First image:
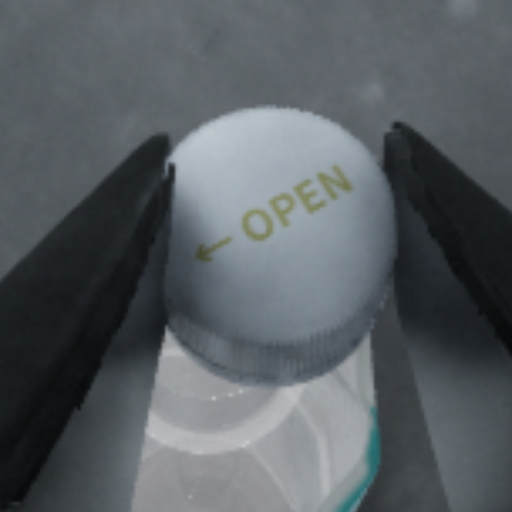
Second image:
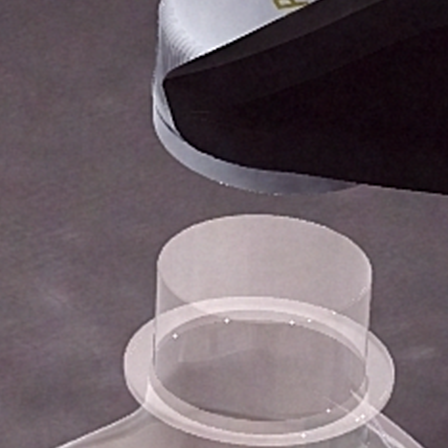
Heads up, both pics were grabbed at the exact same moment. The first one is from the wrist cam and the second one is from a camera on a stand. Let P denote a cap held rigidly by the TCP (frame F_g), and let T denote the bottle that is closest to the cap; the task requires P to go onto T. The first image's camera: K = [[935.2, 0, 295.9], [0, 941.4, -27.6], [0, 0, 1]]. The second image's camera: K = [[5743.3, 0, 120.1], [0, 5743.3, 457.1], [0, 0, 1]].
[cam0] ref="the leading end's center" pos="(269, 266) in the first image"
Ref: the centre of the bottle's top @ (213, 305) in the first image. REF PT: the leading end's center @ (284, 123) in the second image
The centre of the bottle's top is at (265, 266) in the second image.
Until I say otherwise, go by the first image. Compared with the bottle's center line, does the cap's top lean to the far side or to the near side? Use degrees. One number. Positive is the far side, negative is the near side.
-1
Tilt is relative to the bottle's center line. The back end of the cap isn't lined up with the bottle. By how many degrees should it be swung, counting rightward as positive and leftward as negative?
+3°
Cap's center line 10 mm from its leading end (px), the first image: (270, 232)
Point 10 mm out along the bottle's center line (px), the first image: (214, 277)
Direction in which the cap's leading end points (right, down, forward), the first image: [-0.03, 0.64, 0.77]
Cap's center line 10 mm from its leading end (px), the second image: (289, 48)
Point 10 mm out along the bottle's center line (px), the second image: (269, 190)
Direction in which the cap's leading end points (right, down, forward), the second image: [-0.04, 0.81, 0.59]
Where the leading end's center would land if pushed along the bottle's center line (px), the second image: (277, 236)
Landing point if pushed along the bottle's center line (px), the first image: (263, 309)
